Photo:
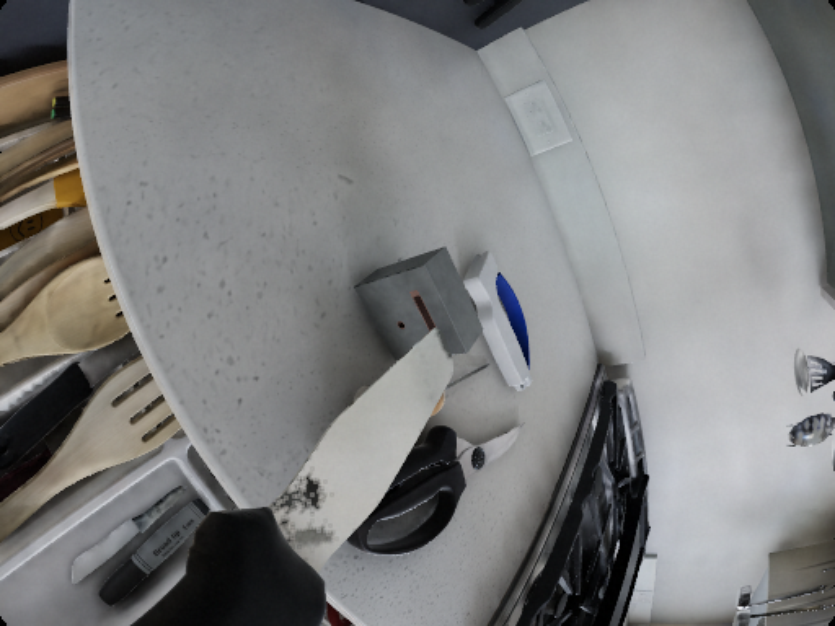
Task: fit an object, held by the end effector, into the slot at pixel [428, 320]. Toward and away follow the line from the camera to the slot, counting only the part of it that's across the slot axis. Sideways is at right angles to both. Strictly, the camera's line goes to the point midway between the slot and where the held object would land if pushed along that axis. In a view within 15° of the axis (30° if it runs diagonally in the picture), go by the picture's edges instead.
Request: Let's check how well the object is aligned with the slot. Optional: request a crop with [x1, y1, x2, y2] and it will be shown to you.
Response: [310, 230, 580, 500]
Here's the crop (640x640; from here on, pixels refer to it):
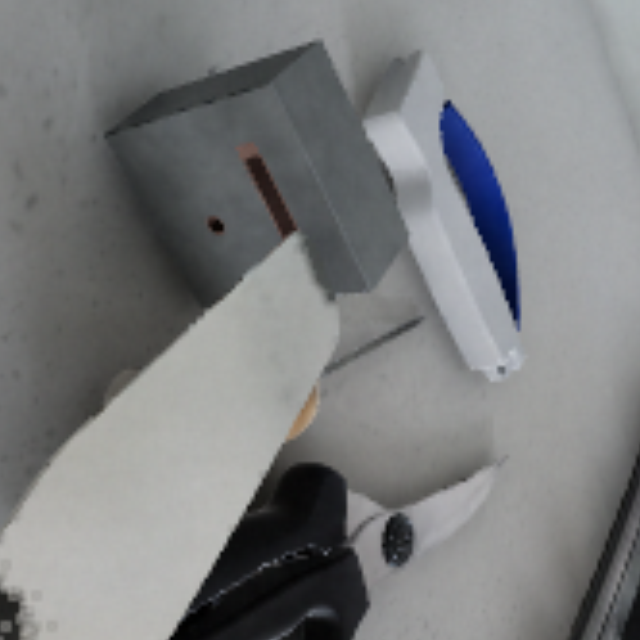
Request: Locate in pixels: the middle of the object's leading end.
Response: (325, 273)
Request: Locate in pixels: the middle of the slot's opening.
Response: (280, 213)
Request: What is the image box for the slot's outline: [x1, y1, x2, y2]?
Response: [243, 155, 315, 268]
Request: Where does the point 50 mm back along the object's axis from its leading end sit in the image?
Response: (266, 356)
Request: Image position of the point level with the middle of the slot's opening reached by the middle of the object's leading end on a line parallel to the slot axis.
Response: (339, 254)
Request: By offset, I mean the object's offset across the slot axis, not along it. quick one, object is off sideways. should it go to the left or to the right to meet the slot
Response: to the left
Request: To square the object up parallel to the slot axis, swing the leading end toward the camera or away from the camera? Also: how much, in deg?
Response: toward, 24 degrees
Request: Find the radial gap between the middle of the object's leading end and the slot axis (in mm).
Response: 17.6 mm
